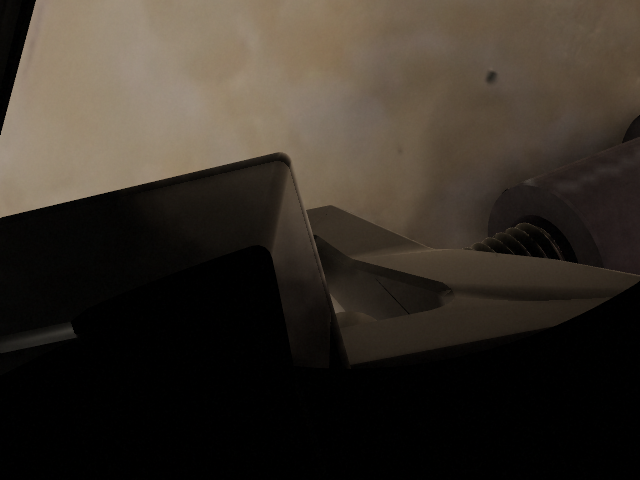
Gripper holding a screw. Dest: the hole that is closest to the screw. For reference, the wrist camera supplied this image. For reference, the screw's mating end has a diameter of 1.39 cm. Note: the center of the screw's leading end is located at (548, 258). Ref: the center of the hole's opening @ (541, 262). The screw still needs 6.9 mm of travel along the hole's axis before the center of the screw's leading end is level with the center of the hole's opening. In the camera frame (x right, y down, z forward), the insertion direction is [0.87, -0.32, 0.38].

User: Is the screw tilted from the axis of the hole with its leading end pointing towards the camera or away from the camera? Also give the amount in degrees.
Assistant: Towards, 14 degrees
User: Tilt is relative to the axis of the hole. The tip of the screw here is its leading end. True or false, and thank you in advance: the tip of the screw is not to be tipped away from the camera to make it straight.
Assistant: False
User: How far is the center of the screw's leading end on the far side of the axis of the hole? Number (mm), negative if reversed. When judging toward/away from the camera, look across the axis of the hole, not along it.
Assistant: -11
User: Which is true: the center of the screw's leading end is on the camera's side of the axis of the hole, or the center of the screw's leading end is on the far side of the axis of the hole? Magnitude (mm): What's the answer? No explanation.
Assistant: Camera's side, 11 mm
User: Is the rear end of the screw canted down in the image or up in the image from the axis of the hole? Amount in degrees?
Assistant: 0 degrees
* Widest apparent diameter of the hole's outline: 102 px
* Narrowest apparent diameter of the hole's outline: 63 px
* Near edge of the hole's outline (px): (572, 248)
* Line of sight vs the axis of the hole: 52 degrees
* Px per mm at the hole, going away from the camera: 3.6
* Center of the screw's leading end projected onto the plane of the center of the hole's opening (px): (580, 244)
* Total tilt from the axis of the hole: 14 degrees
